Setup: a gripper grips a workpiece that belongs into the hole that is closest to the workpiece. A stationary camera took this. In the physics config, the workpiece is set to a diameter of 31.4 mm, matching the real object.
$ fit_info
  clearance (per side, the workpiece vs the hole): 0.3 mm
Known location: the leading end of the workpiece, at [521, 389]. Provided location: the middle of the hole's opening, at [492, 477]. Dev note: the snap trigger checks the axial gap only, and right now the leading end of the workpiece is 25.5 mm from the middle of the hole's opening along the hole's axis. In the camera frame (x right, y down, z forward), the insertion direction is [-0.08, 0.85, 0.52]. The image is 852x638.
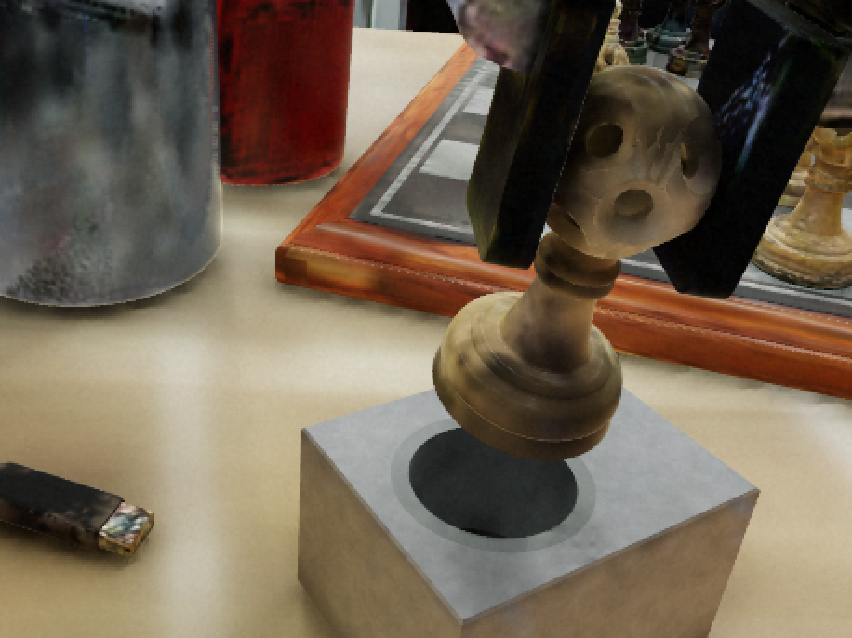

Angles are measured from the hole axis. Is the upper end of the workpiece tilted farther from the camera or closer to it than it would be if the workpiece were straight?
closer

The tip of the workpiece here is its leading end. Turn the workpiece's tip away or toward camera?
toward

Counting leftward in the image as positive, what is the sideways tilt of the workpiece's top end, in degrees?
-10°

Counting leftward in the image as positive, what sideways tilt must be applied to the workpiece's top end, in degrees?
10°

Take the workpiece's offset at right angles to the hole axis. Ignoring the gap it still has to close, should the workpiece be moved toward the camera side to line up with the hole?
No

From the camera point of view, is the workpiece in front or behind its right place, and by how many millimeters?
In front, 6.7 mm

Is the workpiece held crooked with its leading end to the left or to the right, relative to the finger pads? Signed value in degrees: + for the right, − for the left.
0
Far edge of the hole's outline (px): [501, 427]
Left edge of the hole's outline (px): [409, 462]
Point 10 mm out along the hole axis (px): [499, 436]
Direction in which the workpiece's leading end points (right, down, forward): [-0.22, 0.72, 0.66]
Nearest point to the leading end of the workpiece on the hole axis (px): [511, 366]
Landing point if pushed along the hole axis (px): [501, 503]
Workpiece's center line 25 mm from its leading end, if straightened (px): [544, 257]
